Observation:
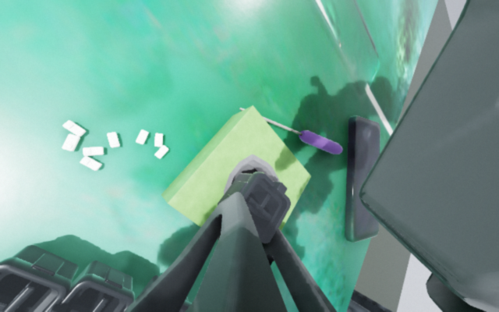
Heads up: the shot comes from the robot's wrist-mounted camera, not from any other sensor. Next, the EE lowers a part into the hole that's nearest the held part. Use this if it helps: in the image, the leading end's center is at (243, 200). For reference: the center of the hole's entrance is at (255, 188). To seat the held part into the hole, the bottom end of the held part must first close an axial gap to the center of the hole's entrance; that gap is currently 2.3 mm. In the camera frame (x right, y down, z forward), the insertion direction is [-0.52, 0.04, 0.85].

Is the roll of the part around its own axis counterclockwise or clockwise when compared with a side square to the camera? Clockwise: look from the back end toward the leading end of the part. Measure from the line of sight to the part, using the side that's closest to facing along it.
Clockwise

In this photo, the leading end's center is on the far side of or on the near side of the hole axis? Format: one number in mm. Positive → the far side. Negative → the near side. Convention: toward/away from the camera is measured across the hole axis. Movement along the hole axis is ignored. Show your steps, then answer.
Leading end at (243, 200), hole at (255, 188)
Gap along the axis ≈ 2.3 mm
Pushed straight in, it lands at (241, 200)
Its miss has a component of 10.4 px to the near side
Scale that way ≈ 1.27 px/mm
Offset = 10.4 / 1.27 = 8.2 mm
Answer: -8.2

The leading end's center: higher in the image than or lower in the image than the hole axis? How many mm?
Lower, 9.9 mm

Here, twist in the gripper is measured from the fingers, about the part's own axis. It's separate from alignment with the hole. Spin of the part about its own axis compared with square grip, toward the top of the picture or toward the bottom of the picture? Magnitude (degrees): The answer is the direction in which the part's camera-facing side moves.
Down, 1°

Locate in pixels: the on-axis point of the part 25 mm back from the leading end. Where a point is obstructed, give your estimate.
(266, 208)

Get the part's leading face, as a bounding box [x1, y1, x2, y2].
[214, 171, 266, 230]

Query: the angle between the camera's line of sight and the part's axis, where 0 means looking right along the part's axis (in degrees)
31°

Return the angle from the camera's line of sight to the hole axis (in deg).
34°

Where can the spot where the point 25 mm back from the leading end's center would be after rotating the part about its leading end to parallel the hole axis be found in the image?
(266, 209)

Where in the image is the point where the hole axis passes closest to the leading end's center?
(257, 188)
